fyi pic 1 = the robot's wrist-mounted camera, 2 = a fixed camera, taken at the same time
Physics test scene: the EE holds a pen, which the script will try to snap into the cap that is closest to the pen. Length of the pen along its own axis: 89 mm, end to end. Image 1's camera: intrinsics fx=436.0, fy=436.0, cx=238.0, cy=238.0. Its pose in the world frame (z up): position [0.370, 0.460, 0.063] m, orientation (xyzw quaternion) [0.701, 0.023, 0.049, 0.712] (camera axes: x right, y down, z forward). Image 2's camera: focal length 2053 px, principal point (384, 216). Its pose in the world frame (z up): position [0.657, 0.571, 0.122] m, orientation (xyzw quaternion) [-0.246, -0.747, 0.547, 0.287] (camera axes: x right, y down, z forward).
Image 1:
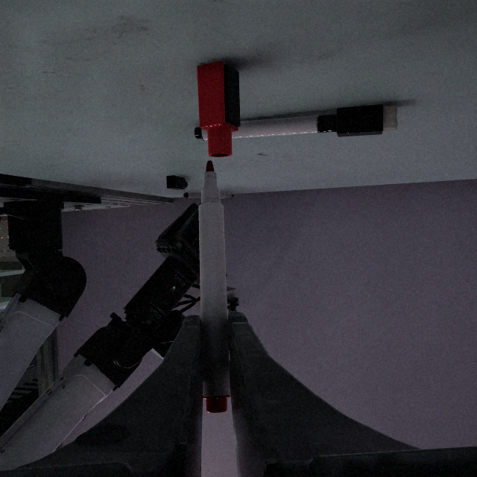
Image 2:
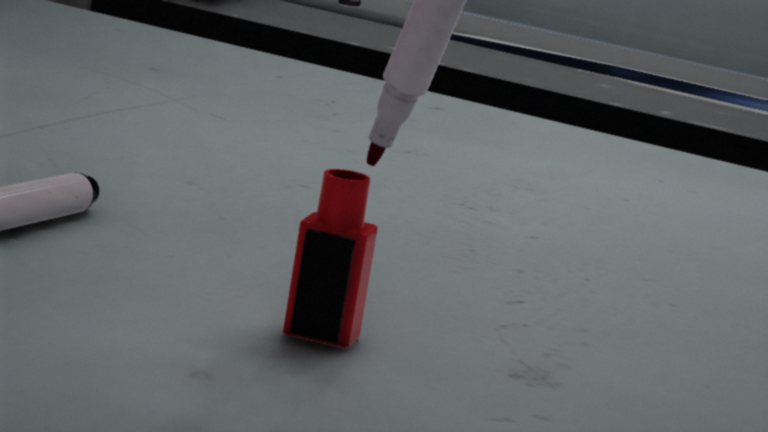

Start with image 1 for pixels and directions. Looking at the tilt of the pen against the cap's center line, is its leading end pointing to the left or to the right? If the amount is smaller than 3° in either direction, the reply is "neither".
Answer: neither

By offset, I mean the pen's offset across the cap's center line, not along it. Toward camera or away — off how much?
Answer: 1.9 mm toward the camera.

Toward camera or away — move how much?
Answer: 1.9 mm away from the camera.

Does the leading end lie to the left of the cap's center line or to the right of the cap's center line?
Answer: Left

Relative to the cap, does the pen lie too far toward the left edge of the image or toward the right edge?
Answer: It lies too far toward the left edge.

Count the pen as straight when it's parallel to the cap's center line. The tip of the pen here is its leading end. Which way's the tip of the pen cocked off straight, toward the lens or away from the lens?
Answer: Away

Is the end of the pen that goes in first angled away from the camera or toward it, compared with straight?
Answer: away

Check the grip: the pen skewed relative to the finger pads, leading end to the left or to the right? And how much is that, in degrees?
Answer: 0°
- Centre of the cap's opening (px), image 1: (220, 155)
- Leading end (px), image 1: (209, 161)
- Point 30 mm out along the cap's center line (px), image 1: (223, 233)
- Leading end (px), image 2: (370, 164)
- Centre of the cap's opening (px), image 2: (347, 174)
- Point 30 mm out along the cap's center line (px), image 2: (371, 24)
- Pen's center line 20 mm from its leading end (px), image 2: (407, 76)
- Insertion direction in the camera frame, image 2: [-0.16, 0.96, 0.24]
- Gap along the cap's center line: 2.4 mm
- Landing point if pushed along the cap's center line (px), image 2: (368, 176)
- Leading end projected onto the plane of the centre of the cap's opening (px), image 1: (209, 154)

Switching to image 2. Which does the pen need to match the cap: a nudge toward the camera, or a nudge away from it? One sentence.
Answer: It needs a nudge toward the camera.
